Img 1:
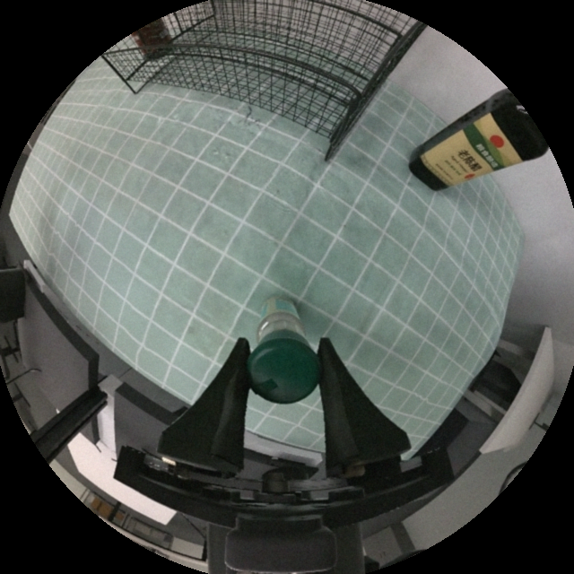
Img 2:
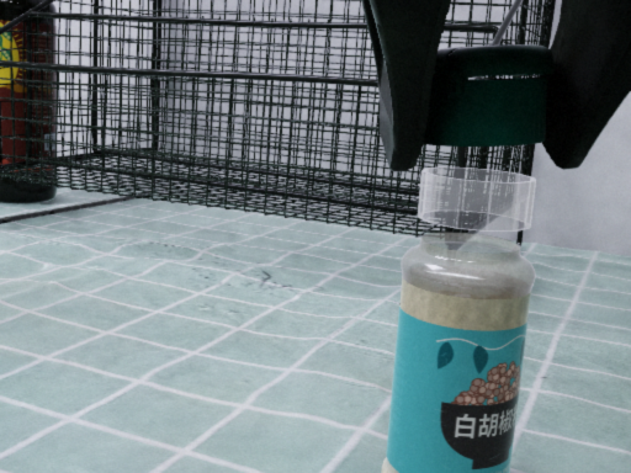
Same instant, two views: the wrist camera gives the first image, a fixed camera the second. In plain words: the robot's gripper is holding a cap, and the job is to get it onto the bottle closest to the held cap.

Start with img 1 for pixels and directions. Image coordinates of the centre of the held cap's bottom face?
x=284, y=356

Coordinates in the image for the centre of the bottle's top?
x=283, y=350

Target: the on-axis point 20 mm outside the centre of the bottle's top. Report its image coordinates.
x=285, y=365

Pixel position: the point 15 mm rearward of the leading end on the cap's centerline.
x=282, y=368

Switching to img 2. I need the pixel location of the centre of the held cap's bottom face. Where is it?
x=481, y=141

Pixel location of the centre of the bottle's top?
x=477, y=174

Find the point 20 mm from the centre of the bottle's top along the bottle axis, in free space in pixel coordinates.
x=485, y=100

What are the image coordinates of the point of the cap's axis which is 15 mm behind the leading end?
x=482, y=85

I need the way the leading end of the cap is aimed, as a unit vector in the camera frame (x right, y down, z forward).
[0.03, 0.98, 0.19]

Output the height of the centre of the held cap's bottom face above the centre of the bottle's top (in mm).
8.9

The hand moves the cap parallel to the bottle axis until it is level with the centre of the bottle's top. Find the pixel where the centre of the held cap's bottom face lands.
x=477, y=174

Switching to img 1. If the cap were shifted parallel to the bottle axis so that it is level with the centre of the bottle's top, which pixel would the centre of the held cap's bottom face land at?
x=283, y=350

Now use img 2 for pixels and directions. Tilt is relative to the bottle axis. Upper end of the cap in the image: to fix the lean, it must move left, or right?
right

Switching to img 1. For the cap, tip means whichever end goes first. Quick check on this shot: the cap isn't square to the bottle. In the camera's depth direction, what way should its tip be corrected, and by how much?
Toward the camera, 2°
